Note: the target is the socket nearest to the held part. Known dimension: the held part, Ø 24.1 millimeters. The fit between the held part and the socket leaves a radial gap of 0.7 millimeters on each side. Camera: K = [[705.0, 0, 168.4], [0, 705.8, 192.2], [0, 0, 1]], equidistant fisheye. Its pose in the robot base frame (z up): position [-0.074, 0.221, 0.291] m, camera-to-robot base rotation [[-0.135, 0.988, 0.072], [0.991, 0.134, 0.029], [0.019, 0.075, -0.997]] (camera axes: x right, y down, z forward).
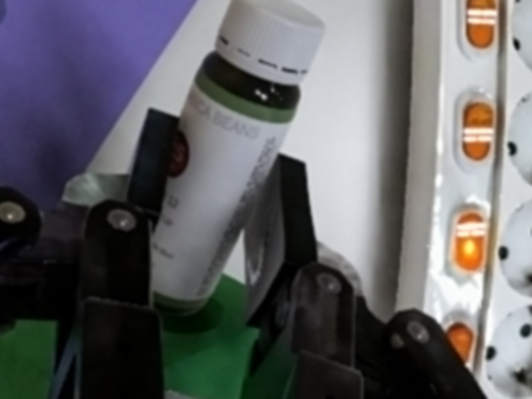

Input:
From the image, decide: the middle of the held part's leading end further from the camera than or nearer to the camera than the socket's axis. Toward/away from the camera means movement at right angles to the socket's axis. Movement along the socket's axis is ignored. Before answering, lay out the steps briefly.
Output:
Leading end at [163, 288], socket at [180, 310]
Gap along the axis ≈ 11.6 mm
Pushed straight in, it lands at [160, 326]
Its miss has a component of 18.0 px nearer to the camera
Scale that way ≈ 1.83 px/mm
Offset = 18.0 / 1.83 = 9.8 mm
So: nearer
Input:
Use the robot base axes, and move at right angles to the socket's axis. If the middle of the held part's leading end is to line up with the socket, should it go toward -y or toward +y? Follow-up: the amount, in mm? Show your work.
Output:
Move to the right ≈ 5.1 mm, along [-0.05, 1.00, 0.04]
Move further from the camera ≈ 9.8 mm, along [-0.28, 0.03, -0.96]
y: 5.1 × 1.0 + 9.8 × 0.03 = 5.4 mm
So: 5.4 mm +y
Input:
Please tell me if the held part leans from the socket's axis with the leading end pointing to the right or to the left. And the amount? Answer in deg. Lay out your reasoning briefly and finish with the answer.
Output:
Leading end at [163, 288]
50 mm back along its center line: [233, 122]
If it were straight, that would be at [178, 100]
The difference has a component of 56.0 px to the right
At about 4.32 px/mm, that's 56.0 / 4.32 = 13.0 mm
Its tail end leans asin(13.0 / 50) = 15° that way, so its leading end points to the left
So: 15 deg left
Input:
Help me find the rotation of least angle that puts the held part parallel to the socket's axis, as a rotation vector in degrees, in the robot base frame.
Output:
[5, -9, 14]
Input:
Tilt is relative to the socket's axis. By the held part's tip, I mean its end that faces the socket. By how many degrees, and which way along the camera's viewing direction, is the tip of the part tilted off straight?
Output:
9° away from the camera
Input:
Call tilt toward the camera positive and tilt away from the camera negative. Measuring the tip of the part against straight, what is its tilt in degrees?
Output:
-9°
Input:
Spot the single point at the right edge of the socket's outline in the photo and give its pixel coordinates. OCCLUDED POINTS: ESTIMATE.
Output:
[225, 313]
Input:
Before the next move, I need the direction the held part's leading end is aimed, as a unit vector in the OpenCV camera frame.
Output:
[-0.32, 0.82, 0.48]
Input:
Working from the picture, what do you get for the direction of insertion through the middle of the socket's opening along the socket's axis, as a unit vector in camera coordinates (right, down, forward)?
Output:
[-0.08, 0.94, 0.35]
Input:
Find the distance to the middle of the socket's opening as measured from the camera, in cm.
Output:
19.9 cm
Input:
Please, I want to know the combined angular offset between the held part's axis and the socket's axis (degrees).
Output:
17
